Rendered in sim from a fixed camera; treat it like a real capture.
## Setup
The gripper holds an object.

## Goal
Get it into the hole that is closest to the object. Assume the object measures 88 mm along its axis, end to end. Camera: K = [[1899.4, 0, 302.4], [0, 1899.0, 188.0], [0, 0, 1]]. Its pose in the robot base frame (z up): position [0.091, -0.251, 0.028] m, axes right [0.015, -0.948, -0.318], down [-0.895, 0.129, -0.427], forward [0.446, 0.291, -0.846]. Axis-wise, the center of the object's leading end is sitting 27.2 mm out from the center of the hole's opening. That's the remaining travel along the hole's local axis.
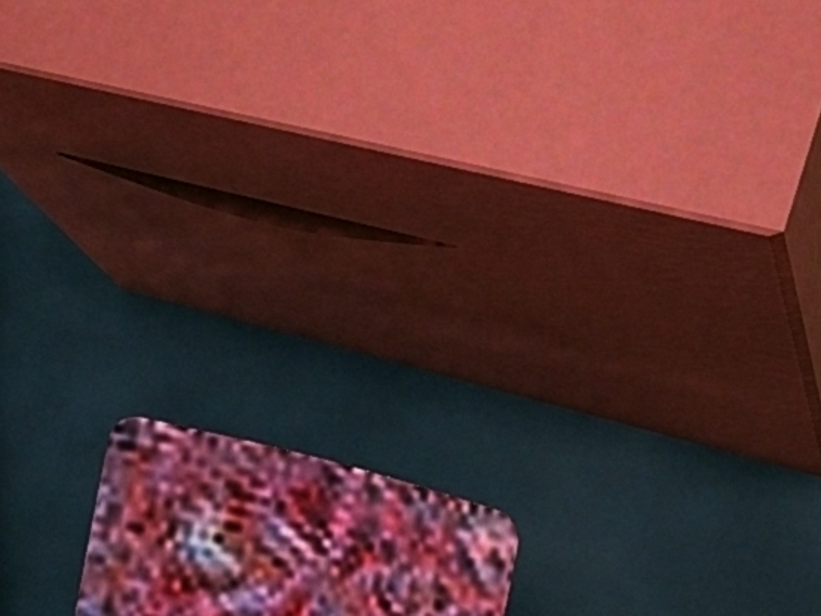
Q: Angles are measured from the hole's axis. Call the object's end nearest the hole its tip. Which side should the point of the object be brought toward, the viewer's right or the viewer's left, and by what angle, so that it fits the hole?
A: The viewer's right, 10°
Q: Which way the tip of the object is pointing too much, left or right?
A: It points too much to the left.
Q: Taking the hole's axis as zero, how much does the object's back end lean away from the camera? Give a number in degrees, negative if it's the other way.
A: 18
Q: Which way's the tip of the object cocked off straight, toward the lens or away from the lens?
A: Toward
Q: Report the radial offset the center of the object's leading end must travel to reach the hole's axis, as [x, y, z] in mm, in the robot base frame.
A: [6.0, 15.7, 8.1]
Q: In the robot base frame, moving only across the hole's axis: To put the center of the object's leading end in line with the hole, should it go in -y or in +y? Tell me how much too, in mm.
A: +y, 16 mm
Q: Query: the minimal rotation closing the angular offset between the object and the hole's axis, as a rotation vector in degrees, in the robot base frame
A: [7, 19, -2]
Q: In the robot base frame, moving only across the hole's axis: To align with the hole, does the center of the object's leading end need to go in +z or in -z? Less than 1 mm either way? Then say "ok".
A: +z
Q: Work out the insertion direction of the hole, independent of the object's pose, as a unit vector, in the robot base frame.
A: [0.93, -0.36, 0.00]
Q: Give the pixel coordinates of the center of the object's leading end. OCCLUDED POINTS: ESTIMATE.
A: [318, 460]
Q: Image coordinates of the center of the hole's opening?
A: [256, 210]
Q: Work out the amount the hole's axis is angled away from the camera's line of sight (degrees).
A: 73 deg
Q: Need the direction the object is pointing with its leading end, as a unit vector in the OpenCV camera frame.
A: [0.19, -0.98, 0.01]
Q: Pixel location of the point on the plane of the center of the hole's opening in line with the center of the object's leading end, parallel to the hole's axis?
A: [392, 263]
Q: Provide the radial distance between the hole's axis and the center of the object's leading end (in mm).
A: 19 mm
